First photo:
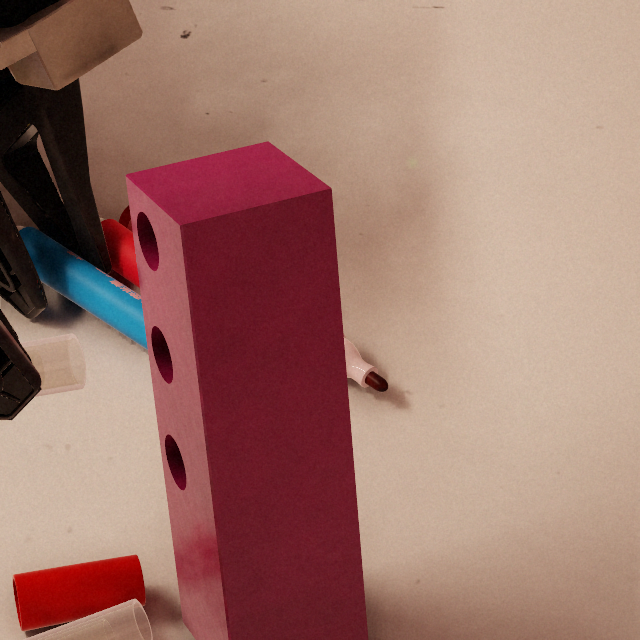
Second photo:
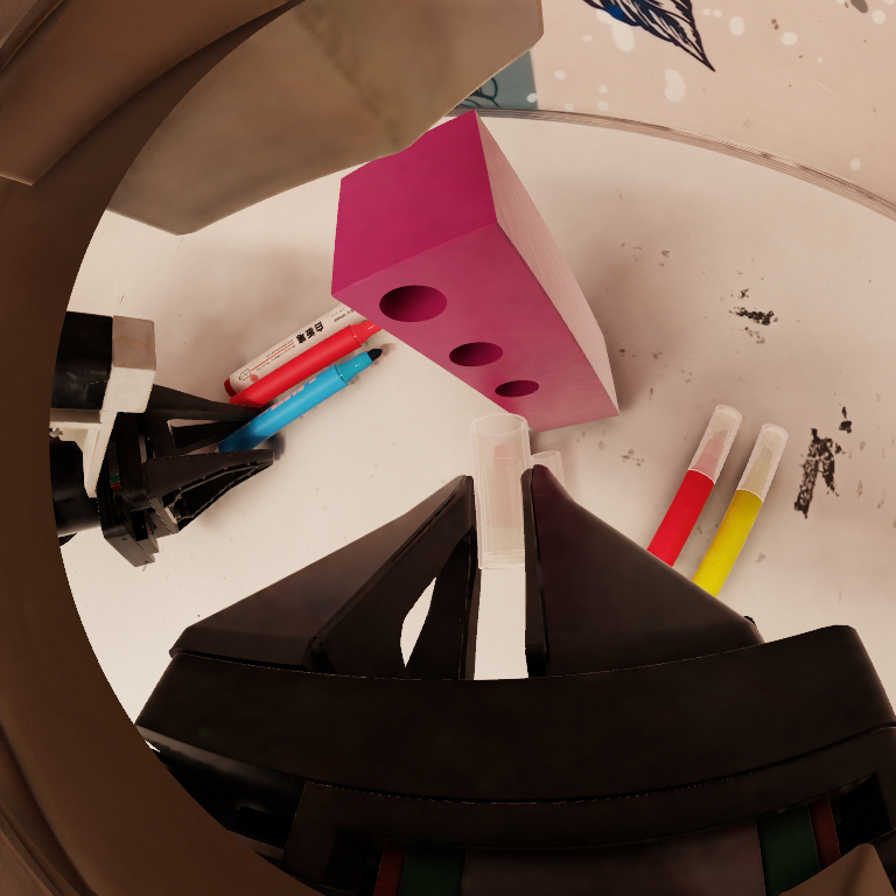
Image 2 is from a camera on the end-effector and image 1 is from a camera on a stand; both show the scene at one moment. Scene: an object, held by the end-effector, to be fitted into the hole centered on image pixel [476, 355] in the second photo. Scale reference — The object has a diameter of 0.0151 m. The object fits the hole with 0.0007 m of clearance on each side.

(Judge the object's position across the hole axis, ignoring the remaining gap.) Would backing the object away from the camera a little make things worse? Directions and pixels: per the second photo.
No

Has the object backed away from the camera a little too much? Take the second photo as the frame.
No

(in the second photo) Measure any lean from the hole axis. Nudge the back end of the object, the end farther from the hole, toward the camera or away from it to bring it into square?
Away from it

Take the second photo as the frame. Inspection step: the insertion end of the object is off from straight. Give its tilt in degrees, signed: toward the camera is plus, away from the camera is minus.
-5°

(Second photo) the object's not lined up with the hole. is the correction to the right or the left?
to the left
